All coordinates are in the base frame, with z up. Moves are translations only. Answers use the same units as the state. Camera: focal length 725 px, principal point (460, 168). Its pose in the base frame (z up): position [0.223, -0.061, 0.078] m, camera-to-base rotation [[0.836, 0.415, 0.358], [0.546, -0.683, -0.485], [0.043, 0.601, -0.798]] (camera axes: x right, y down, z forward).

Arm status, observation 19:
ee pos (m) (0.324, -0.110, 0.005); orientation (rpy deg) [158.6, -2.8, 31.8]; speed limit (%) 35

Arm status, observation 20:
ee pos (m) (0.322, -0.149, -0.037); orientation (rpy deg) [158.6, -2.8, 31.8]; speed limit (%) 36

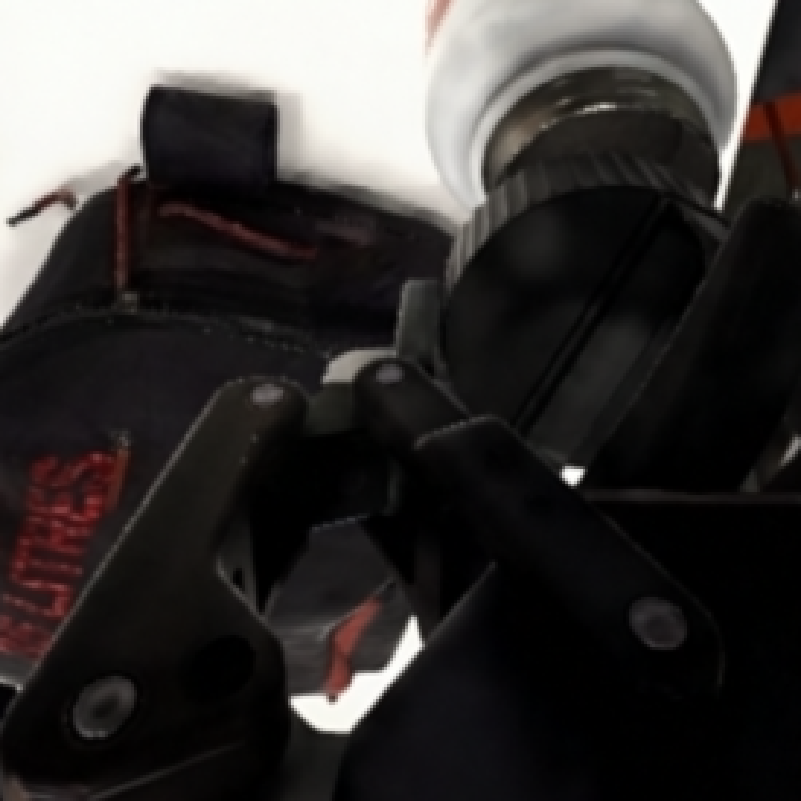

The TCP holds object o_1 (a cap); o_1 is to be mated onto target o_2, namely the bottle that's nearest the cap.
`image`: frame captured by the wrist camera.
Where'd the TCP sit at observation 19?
(0.324, -0.110, 0.005)
